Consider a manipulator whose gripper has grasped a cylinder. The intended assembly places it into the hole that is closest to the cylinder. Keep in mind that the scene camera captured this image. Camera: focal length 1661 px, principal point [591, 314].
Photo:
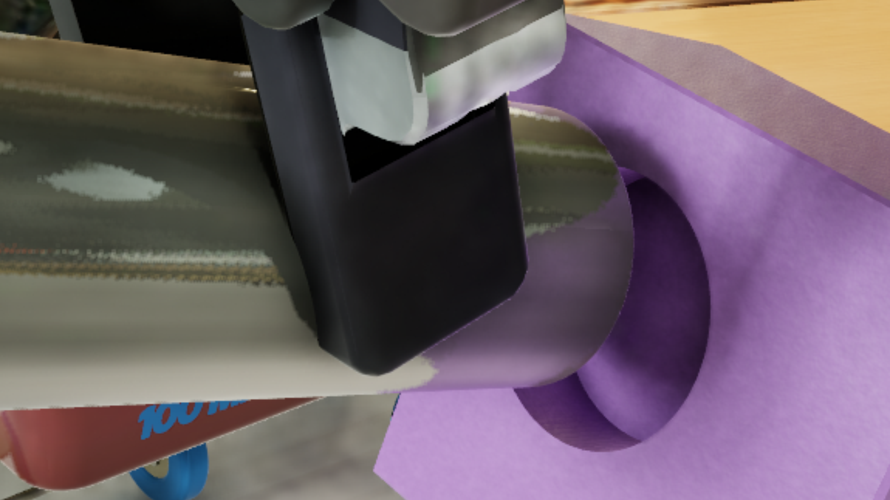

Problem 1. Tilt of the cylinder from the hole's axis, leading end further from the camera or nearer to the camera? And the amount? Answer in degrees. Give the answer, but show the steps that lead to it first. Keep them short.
If it were straight, the cylinder would be seen about 44° from end-on
It's seen about 44° from end-on
Its tail end leans 44 - 44 = 0°
Answer: 0°

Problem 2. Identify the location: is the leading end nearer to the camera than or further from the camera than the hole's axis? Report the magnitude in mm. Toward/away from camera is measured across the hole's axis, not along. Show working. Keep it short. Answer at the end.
Leading end at [530, 246], hole at [596, 308]
Gap along the axis ≈ 9.4 mm
Pushed straight in, it lands at [584, 249]
Its miss has a component of 13.7 px further from the camera
Scale that way ≈ 6.25 px/mm
Offset = 13.7 / 6.25 = 2.2 mm
Answer: Further, 2.2 mm

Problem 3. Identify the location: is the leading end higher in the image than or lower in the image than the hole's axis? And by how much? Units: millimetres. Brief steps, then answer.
Leading end at [530, 246], hole at [596, 308]
Gap along the axis ≈ 9.4 mm
Pushed straight in, it lands at [584, 249]
Its miss has a component of 58.7 px toward the top of the picture
Scale that way ≈ 8.36 px/mm
Offset = 58.7 / 8.36 = 7.0 mm
Answer: Higher, 7.0 mm

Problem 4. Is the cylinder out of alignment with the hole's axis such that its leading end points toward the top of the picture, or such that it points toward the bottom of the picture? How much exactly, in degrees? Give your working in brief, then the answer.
Leading end at [530, 246]
50 mm back along its center line: [157, 229]
If it were straight, that would be at [160, 227]
The difference has a component of 1.8 px toward the bottom of the picture
At about 10.72 px/mm, that's 1.8 / 10.72 = 0.2 mm
Its tail end leans asin(0.2 / 50) = 0° that way
Answer: 0°
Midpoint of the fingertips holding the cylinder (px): [322, 259]
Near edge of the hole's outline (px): [710, 313]
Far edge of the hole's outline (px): [495, 303]
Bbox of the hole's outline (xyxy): [495, 166, 710, 452]
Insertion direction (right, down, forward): [0.66, 0.00, 0.75]
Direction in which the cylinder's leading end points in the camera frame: [0.67, 0.00, 0.74]
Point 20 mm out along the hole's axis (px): [476, 307]
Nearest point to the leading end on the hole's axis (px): [542, 308]
